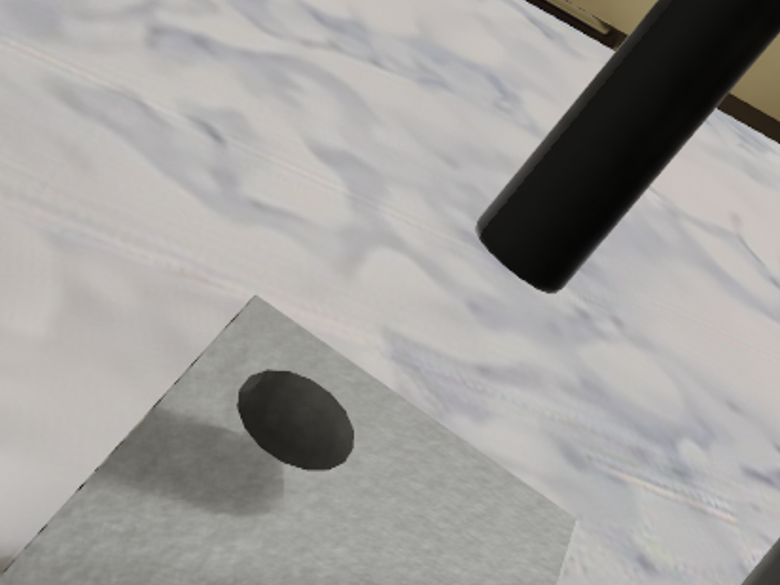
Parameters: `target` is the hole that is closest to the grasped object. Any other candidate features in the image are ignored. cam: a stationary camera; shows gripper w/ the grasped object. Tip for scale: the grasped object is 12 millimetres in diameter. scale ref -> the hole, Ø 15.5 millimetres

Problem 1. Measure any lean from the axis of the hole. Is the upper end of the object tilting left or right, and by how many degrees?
Right, 2 degrees

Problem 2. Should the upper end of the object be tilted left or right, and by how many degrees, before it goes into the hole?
Left, 2 degrees

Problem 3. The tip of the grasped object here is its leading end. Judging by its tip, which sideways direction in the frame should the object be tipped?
Right

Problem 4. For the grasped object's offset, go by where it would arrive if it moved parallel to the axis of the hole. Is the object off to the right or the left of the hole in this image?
The right

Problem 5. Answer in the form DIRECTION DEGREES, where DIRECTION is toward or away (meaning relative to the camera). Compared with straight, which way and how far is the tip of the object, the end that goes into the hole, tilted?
toward 16

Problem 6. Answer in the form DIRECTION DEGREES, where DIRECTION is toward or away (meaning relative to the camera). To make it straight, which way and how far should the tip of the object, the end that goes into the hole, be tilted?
away 16
